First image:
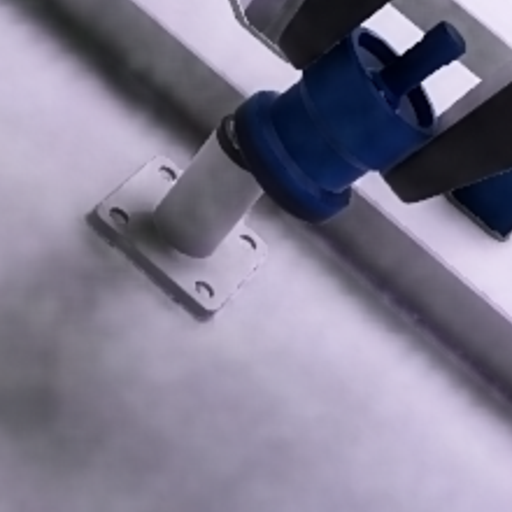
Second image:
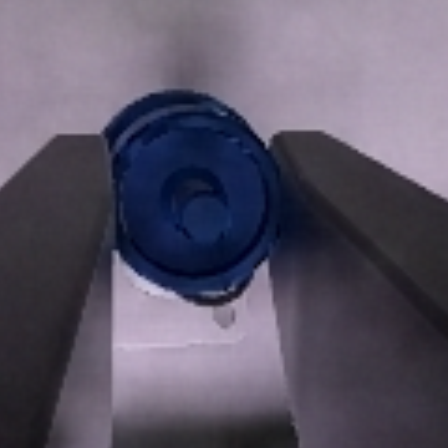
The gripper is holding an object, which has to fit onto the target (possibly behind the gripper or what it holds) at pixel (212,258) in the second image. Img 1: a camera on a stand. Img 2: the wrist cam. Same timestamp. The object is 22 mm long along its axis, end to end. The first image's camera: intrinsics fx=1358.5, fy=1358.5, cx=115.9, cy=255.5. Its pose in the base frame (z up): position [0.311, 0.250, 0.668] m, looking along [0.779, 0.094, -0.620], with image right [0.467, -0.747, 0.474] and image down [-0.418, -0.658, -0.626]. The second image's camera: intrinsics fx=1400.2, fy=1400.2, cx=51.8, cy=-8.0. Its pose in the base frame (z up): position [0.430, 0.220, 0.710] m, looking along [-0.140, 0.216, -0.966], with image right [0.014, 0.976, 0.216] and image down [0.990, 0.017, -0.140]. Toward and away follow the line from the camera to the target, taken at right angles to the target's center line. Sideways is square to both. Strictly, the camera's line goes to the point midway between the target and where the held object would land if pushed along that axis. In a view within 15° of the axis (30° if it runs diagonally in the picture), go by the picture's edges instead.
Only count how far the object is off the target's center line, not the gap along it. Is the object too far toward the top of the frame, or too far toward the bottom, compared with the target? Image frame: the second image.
Too far toward the top

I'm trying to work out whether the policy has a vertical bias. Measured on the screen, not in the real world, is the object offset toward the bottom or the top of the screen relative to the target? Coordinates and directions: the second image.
Top

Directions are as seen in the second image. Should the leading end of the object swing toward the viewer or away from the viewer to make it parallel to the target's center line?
Toward

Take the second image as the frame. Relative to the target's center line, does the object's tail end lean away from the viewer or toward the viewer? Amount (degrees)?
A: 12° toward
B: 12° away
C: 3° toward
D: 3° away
A

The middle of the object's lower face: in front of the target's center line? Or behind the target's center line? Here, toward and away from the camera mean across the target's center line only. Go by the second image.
In front

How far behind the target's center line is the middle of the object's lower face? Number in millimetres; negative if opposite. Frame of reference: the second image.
-4.6

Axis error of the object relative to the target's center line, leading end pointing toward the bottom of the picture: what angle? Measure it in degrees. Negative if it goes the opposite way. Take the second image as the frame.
-9

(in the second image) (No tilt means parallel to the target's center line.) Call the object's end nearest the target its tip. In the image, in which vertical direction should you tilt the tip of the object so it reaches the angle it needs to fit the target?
Down
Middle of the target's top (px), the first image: (256, 139)
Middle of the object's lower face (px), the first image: (280, 165)
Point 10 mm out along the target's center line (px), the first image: (308, 73)
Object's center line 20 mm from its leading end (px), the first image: (439, 47)
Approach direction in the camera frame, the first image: [-0.47, 0.63, 0.62]
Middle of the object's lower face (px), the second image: (176, 176)
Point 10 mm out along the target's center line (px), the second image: (253, 263)
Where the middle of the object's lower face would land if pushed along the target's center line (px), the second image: (163, 177)
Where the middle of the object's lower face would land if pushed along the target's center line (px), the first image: (260, 189)

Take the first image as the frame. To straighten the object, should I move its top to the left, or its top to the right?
Top to the left

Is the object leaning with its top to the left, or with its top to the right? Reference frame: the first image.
Top to the right
